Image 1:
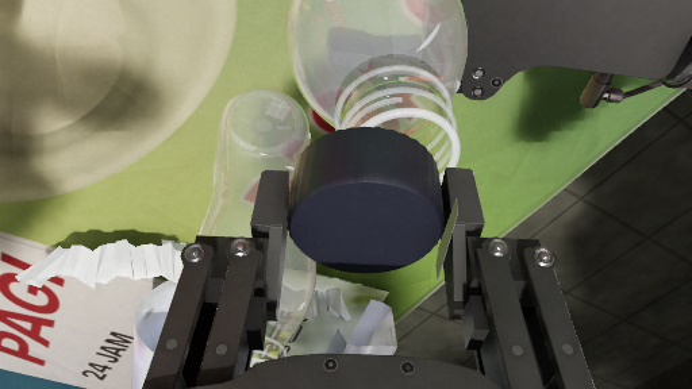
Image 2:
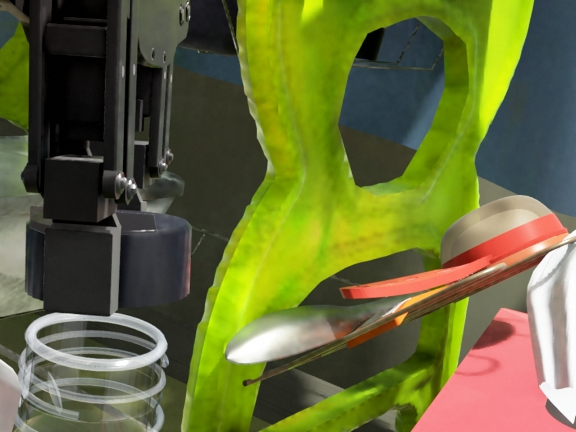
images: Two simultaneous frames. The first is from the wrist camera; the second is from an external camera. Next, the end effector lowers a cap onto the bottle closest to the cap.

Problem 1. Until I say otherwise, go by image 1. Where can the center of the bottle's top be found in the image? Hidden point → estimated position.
(402, 159)

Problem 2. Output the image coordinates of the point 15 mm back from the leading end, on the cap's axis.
(365, 223)

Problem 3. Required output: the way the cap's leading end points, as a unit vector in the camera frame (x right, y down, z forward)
[0.02, -0.76, 0.65]

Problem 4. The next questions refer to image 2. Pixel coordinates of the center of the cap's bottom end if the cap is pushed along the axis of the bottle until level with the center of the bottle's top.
(105, 317)

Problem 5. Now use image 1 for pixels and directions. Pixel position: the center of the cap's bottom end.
(365, 180)

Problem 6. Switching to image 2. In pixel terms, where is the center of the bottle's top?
(97, 333)

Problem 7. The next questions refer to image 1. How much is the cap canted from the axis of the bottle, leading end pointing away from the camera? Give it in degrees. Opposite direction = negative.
-5

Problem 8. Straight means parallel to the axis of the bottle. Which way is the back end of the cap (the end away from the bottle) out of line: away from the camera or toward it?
Away from the camera

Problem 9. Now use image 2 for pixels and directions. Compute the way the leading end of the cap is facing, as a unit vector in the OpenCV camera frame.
[-0.05, 0.99, 0.13]

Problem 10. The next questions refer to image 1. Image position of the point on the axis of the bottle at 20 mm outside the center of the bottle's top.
(413, 209)

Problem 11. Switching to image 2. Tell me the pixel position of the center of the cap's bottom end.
(108, 289)

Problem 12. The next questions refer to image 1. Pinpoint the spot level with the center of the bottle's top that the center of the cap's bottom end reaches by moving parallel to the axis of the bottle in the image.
(363, 163)

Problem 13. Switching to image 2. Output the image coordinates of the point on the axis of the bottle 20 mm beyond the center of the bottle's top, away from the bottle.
(107, 253)

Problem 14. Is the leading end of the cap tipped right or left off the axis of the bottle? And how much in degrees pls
Right, 5°

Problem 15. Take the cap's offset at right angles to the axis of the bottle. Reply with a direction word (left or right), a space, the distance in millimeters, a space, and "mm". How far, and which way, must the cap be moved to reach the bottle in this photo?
left 1.3 mm

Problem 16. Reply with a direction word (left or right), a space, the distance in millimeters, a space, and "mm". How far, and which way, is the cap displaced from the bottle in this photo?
right 1.3 mm
